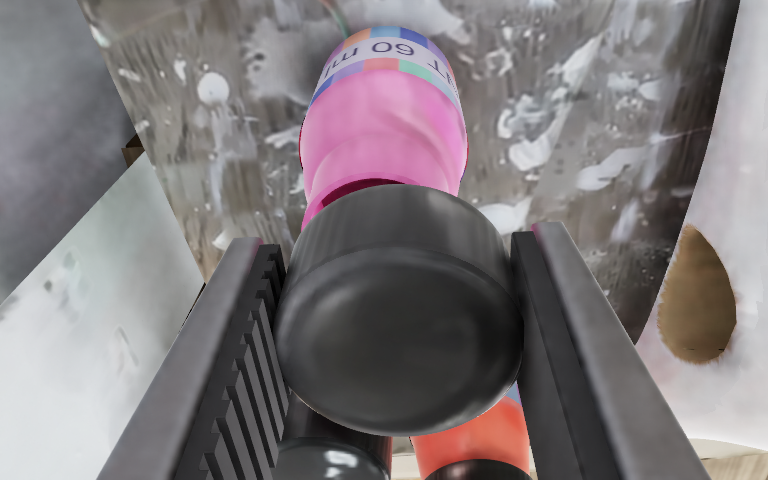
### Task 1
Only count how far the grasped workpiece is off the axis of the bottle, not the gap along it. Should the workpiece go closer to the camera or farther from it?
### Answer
Farther
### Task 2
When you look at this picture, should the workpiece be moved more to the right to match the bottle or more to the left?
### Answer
left
